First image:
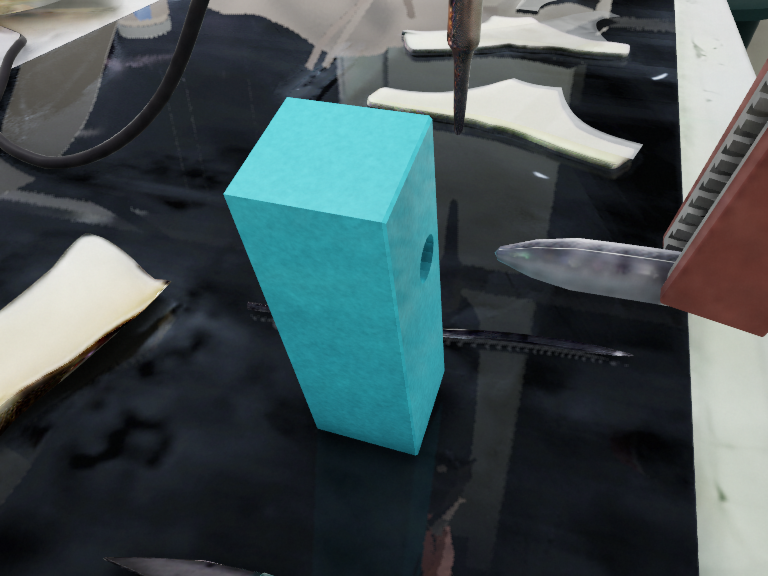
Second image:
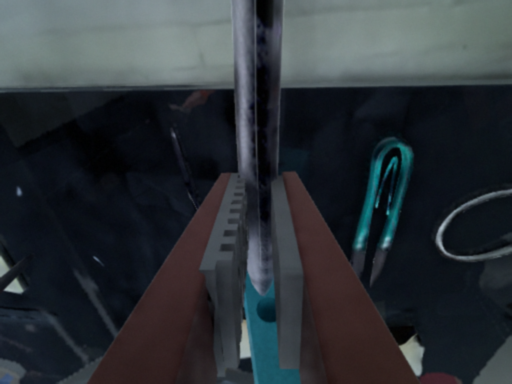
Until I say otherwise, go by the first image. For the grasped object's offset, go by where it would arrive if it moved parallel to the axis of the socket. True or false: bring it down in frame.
True

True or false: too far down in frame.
False

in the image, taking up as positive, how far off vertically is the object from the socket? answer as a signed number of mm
+3.9 mm
